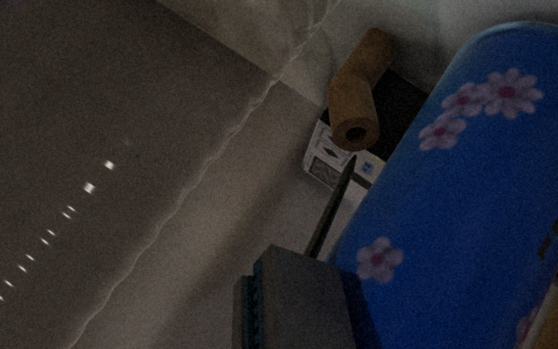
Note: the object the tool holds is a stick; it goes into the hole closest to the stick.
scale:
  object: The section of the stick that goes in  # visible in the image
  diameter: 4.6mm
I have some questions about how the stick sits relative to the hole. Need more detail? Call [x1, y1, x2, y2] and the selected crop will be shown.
[310, 110, 410, 210]
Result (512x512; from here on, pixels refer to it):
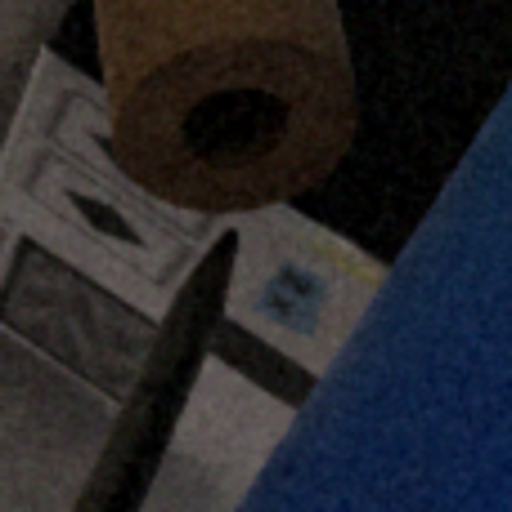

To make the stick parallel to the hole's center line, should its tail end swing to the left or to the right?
right

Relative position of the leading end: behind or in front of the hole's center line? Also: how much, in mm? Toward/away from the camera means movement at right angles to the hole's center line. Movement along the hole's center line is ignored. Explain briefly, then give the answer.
Leading end at (232, 231), hole at (235, 128)
Gap along the axis ≈ 7.3 mm
Pushed straight in, it lands at (222, 174)
Its miss has a component of 43.2 px away from the viewer
Scale that way ≈ 7.9 px/mm
Offset = 43.2 / 7.9 = 5.5 mm
So: 5.5 mm behind

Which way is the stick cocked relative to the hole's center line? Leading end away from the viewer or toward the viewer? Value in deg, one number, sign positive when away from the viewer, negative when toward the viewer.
24

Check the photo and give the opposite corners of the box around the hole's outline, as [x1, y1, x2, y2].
[180, 87, 291, 168]

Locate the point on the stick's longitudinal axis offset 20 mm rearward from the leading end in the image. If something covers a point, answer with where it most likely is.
(186, 332)

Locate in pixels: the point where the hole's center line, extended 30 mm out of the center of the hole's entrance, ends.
(282, 381)

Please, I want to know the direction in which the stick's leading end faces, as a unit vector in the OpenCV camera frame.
[0.32, -0.45, 0.84]

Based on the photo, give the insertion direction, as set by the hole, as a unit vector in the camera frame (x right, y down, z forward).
[-0.02, -0.74, 0.67]

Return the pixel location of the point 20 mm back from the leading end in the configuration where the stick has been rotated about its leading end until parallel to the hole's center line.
(261, 402)

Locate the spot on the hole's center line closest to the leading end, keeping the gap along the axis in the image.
(246, 185)

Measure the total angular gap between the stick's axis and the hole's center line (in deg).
27
